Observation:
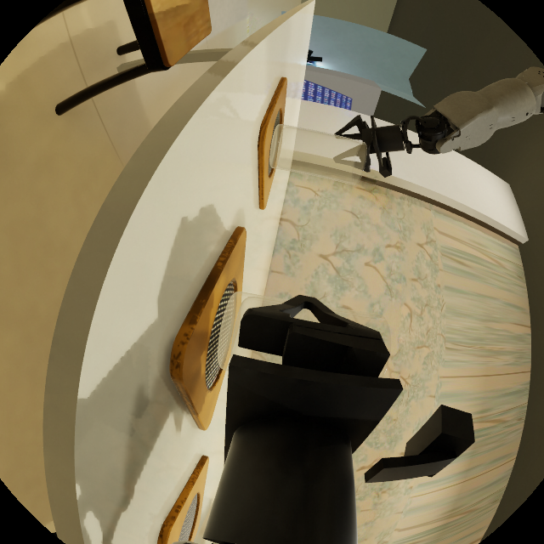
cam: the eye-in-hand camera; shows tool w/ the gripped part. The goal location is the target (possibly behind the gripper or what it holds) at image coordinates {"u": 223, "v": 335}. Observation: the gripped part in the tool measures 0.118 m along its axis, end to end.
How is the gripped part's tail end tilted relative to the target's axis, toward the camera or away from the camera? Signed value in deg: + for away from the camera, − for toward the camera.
-1
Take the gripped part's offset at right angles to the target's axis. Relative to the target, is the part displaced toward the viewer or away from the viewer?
Toward the viewer
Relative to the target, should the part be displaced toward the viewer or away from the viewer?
Away from the viewer
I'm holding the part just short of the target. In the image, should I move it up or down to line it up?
down
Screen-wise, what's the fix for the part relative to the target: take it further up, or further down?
Take it further down on the screen.
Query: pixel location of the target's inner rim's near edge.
[210, 333]
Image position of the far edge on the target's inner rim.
[231, 337]
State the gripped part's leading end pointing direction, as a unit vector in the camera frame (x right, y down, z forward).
[-0.98, -0.17, 0.04]
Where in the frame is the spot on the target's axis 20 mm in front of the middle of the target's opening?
[246, 341]
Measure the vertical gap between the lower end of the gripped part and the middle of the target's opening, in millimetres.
5.4
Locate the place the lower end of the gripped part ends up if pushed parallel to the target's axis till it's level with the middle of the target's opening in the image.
[220, 328]
